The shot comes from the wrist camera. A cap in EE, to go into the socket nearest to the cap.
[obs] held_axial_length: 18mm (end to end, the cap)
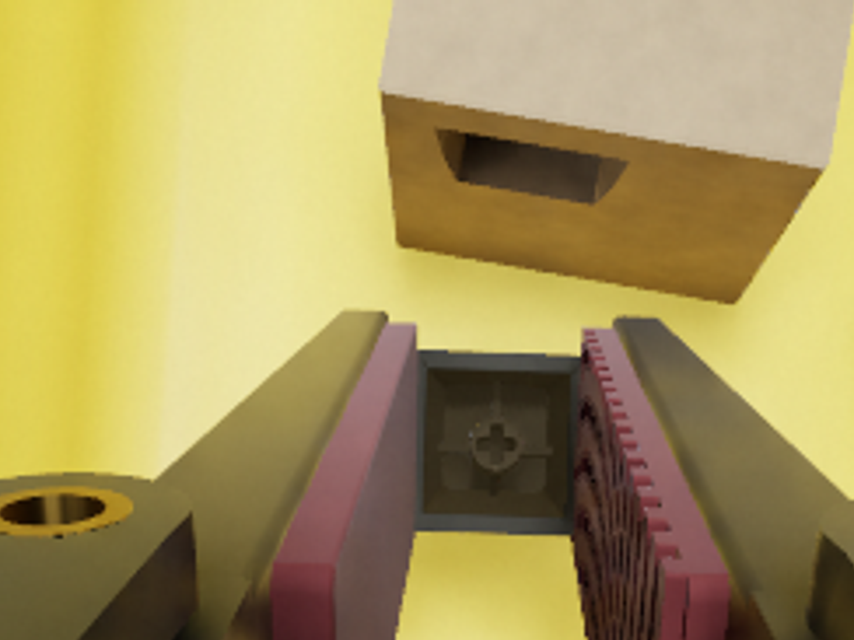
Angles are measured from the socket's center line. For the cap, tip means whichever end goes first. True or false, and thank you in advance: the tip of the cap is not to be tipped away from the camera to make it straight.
False
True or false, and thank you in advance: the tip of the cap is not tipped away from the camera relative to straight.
True
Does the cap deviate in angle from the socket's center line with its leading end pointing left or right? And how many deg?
Left, 8°
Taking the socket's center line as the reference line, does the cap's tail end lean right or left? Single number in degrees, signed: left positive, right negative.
-8
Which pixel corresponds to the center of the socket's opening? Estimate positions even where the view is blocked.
(528, 169)
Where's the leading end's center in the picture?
(498, 360)
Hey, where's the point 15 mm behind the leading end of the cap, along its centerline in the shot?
(493, 506)
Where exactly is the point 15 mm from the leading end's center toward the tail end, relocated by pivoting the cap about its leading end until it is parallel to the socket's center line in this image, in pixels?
(473, 502)
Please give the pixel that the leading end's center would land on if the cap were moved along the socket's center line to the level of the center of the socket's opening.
(532, 167)
